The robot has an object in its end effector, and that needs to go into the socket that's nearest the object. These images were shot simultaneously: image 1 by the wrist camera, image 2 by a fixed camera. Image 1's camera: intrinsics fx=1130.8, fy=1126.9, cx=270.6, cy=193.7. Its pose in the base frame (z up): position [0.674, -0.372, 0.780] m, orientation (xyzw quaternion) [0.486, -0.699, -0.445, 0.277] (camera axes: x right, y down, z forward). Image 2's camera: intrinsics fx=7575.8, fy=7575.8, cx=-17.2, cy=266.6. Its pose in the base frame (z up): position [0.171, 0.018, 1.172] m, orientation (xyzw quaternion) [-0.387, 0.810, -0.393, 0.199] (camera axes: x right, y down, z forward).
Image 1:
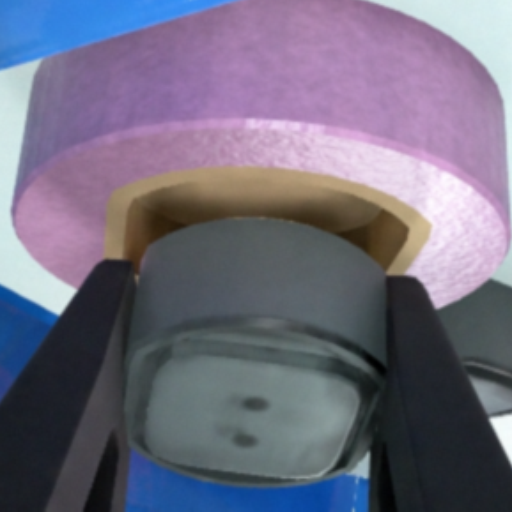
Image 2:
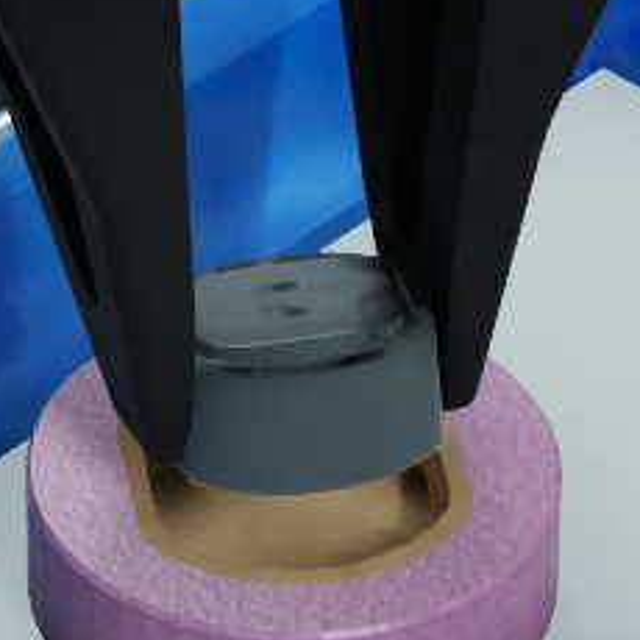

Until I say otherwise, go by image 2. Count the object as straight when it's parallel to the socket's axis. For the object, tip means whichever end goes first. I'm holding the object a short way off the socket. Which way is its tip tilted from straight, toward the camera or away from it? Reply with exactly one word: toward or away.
toward

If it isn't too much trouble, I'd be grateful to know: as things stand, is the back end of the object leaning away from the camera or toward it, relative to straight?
Away

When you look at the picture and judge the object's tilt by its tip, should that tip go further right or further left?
The tip should go further left.

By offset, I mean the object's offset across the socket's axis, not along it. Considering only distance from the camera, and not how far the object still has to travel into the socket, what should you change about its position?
Move it farther from the camera

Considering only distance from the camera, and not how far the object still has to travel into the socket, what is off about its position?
It is too close to the camera

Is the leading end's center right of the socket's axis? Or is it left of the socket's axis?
Right

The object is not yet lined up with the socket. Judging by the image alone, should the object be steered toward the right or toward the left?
Toward the left
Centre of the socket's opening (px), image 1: (260, 249)
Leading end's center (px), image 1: (258, 303)
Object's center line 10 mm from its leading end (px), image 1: (252, 388)
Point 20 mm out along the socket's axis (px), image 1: (249, 448)
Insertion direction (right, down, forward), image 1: [0.04, -0.89, 0.45]
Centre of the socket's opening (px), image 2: (293, 461)
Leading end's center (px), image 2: (303, 439)
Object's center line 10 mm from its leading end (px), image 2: (293, 338)
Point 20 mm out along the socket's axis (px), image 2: (294, 289)
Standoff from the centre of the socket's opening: 4.7 mm
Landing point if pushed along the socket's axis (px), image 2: (303, 479)
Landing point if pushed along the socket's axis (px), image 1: (260, 260)

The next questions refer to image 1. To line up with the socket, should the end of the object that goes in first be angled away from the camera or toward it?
toward

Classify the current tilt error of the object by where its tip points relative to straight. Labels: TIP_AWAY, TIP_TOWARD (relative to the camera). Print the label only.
TIP_AWAY

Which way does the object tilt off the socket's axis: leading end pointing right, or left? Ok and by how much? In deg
Right, 1 deg
